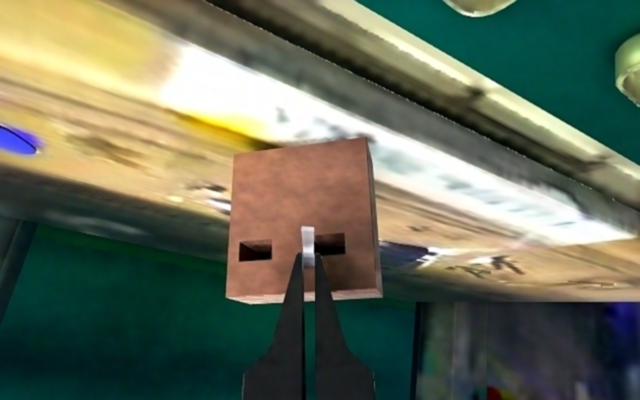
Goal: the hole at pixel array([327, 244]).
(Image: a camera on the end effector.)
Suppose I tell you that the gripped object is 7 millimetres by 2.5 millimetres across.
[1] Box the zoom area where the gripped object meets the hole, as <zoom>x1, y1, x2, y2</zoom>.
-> <zoom>240, 190, 370, 320</zoom>
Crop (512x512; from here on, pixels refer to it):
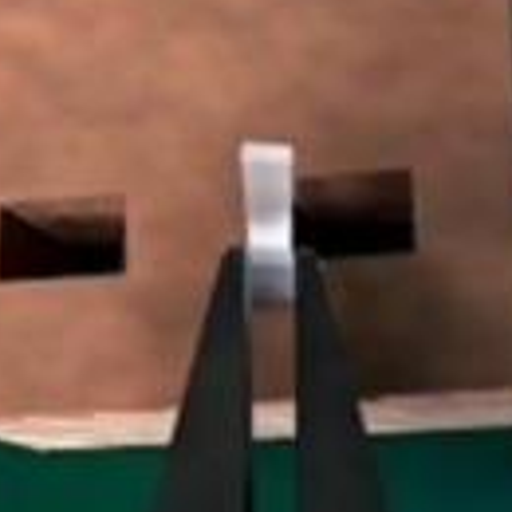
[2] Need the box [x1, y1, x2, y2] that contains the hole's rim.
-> [273, 168, 415, 262]
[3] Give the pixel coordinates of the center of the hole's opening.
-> (343, 215)
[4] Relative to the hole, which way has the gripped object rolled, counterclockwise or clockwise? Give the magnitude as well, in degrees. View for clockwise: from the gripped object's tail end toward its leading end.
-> clockwise, 4.5°
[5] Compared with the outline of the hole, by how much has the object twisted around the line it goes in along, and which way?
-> Clockwise, 4.5°.
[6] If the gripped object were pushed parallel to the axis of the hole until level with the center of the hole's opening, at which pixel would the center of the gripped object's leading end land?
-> (286, 306)
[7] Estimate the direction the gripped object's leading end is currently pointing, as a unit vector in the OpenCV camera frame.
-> [-0.01, 0.43, 0.90]
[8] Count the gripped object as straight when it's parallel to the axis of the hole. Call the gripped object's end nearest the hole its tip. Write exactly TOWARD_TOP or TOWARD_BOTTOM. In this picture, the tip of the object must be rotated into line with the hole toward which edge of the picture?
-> TOWARD_TOP
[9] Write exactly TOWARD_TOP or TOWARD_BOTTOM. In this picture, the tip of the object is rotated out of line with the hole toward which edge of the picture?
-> TOWARD_BOTTOM
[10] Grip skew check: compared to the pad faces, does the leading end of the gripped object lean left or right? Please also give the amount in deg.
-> left, 1.3°
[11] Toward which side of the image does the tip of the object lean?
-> Left
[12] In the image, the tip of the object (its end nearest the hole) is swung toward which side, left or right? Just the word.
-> left
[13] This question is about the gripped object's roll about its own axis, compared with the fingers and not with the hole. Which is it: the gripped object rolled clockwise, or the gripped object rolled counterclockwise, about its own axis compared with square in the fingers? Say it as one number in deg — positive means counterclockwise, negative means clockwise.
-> -5.3
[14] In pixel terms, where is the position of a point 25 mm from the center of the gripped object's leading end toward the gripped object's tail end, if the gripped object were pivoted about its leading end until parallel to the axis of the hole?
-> (173, 219)
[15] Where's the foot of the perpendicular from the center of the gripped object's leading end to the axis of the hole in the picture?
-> (331, 201)
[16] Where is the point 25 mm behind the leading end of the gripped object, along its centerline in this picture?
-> (266, 181)
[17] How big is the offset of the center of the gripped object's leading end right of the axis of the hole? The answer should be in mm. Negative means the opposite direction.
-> -4.7
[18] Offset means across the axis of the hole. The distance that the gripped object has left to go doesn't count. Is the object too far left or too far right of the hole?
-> left
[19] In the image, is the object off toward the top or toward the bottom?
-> Bottom
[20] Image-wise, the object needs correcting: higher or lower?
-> Higher
